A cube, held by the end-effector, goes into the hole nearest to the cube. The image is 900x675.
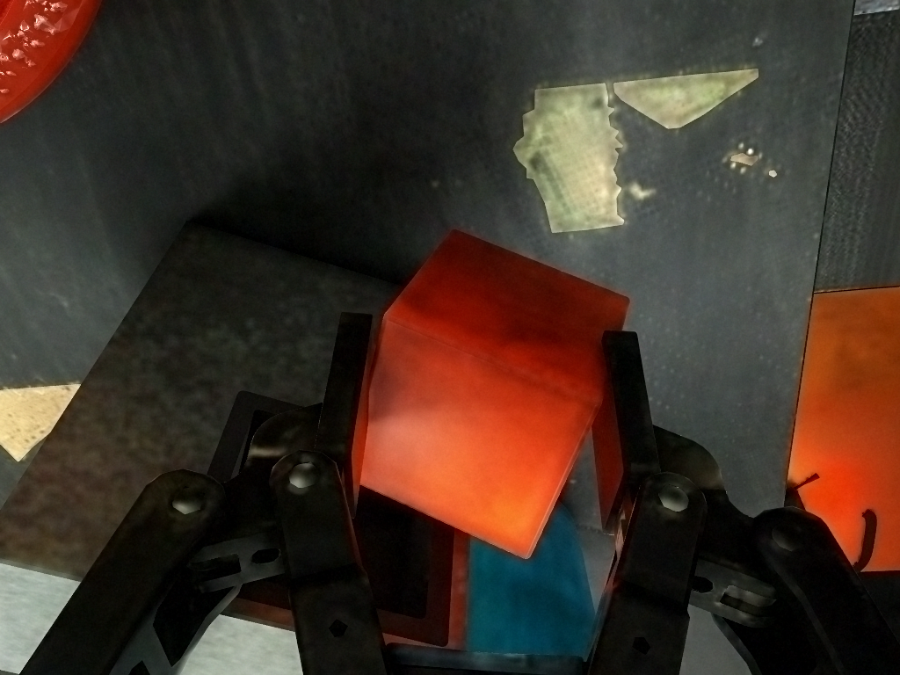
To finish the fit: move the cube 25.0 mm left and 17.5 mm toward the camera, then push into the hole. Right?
Not yet. Swing the cube's rear end 4° right, pivoting on its leading end. Twist it 16° counterclockwise, as seen from its rear end. Then make that move, and push it straight in.
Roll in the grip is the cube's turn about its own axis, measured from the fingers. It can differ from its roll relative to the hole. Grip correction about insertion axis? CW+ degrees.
-17°
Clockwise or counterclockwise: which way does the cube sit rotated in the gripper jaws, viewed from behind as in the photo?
Clockwise
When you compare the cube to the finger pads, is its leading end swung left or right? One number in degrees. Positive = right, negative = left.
-11
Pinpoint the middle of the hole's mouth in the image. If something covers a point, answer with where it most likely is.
(333, 505)
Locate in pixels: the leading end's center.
(462, 458)
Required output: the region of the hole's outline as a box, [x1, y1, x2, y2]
[198, 408, 438, 620]
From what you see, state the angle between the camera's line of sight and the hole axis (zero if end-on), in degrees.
41°
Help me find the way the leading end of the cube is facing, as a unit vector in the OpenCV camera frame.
[-0.26, 0.79, 0.56]
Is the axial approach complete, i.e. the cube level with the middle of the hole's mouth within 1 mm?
No
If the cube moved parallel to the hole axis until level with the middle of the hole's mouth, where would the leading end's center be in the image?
(444, 497)
